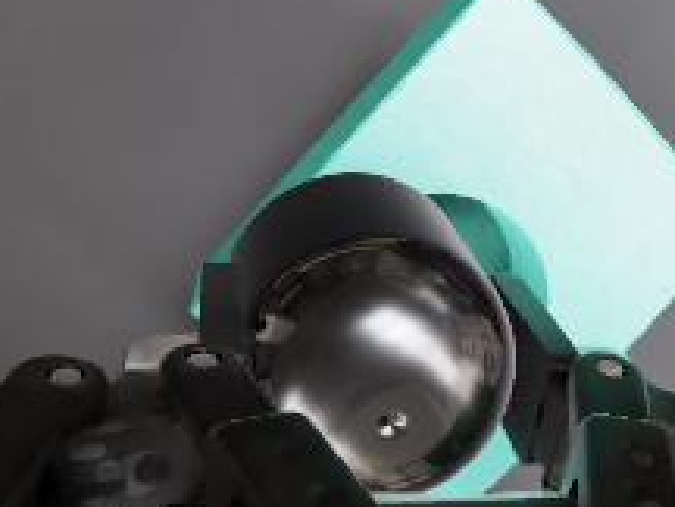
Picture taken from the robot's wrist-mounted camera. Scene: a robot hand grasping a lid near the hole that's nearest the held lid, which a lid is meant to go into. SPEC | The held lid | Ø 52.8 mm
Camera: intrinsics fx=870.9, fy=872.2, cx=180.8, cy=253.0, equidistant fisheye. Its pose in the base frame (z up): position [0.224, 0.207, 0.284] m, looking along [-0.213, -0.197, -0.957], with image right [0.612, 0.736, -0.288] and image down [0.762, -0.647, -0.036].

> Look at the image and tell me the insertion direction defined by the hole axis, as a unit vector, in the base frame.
[-0.32, 0.00, -0.95]

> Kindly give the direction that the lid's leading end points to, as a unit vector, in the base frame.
[-0.47, 0.09, -0.88]

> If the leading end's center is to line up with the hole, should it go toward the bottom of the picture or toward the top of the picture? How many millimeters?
Down, 6.3 mm

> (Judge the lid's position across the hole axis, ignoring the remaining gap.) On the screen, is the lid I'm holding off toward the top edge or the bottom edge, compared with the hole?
top

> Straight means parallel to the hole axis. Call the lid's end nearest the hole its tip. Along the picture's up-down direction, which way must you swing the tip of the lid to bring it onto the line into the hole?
Downward

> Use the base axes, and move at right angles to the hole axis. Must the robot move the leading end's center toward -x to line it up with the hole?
No

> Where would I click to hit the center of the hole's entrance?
[437, 311]

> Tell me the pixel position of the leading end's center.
[347, 289]

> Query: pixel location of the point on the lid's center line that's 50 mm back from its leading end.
[388, 416]

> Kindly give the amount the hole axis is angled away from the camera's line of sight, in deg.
19.8°

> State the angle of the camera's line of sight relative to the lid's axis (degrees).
26.1°

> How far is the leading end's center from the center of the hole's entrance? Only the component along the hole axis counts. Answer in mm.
5.9 mm

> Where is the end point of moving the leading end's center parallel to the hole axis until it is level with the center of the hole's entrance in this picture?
[344, 283]
